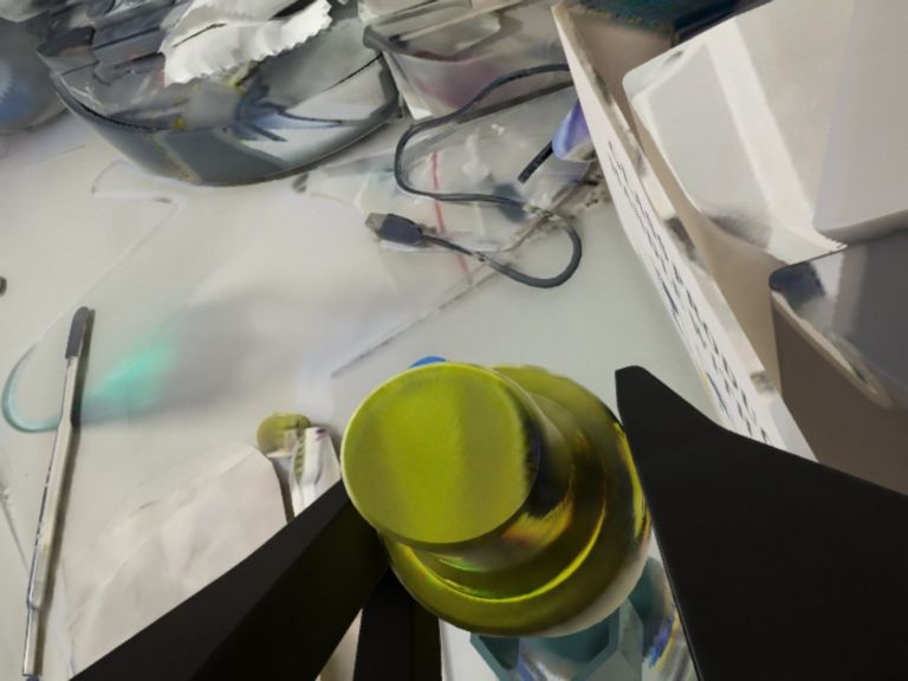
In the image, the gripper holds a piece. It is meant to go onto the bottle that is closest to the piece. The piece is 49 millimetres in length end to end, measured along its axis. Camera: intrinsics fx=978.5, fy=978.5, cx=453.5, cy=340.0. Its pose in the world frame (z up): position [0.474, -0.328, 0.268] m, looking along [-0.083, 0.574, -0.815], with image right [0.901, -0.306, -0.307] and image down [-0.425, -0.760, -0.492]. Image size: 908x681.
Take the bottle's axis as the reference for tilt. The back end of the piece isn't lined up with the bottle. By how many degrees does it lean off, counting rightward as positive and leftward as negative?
+4°

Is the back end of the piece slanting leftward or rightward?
It slants rightward.

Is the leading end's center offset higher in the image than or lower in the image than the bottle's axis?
Higher

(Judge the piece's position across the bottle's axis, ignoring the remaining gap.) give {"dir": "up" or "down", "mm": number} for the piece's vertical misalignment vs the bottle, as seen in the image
{"dir": "up", "mm": 4.7}

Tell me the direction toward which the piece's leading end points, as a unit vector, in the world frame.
[0.02, 0.26, -0.97]

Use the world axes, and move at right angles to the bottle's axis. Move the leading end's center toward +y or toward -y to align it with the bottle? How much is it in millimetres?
2.6 mm -y

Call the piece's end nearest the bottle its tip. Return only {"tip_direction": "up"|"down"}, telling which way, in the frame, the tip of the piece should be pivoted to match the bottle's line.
{"tip_direction": "down"}

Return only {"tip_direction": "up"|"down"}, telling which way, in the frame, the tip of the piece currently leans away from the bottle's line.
{"tip_direction": "up"}

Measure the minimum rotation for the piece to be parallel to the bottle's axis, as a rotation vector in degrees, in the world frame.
[-15, 1, 0]

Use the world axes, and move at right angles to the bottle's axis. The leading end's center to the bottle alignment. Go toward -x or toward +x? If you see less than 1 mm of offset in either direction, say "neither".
-x

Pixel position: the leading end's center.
[537, 517]

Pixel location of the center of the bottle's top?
[544, 614]

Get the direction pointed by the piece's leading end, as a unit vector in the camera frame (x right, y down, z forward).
[0.24, 0.27, 0.93]

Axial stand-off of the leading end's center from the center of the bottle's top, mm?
26.3 mm

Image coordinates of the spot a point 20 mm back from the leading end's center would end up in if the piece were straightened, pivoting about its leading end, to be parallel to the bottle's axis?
[493, 454]

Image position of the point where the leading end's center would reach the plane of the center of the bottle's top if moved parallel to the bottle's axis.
[579, 579]
